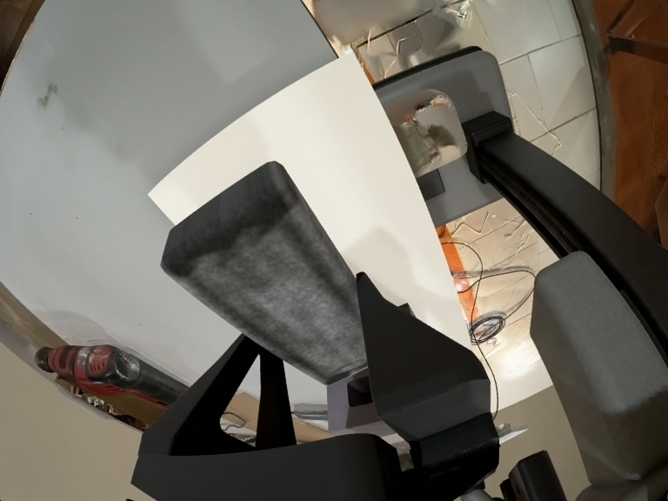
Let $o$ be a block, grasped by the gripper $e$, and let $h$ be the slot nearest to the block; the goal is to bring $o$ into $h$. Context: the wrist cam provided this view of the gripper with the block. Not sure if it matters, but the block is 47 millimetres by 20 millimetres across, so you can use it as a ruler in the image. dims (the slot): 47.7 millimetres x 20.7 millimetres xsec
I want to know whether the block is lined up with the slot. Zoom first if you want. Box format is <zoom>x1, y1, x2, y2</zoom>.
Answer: <zoom>100, 161, 440, 501</zoom>
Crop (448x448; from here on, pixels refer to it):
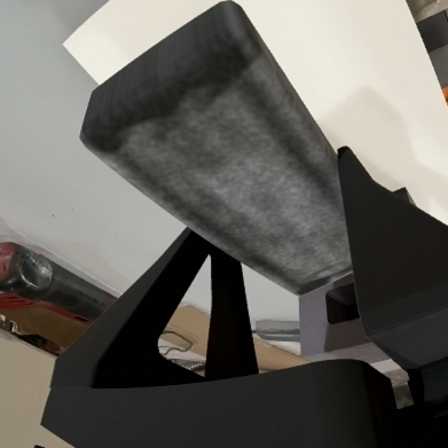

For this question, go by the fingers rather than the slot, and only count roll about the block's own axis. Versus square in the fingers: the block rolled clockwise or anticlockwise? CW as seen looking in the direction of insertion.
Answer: anticlockwise

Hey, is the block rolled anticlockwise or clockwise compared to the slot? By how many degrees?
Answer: 11.9° anticlockwise

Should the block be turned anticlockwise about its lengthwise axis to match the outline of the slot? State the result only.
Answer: no

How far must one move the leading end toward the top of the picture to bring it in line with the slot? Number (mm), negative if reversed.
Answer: -4

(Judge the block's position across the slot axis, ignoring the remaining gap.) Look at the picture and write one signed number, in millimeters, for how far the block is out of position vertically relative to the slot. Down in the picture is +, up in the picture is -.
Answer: -4 mm

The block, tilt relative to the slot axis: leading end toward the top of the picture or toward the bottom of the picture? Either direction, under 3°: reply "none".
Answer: up

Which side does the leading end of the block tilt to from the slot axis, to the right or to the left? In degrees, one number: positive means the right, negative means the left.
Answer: -5.0

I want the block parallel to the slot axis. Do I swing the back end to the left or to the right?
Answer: left

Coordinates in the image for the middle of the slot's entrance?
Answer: (367, 296)

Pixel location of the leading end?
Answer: (338, 258)

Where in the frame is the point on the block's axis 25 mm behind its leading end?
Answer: (315, 237)

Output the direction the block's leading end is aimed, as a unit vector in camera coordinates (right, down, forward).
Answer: [0.41, 0.62, 0.66]

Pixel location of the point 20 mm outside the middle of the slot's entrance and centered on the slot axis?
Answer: (351, 283)

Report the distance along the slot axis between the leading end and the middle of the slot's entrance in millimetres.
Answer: 39 mm

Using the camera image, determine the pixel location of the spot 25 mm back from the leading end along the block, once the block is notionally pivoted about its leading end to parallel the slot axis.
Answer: (310, 232)

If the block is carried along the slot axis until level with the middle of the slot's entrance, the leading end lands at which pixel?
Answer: (371, 288)

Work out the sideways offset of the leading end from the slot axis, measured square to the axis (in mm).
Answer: 5

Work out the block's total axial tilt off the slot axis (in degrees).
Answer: 7.7
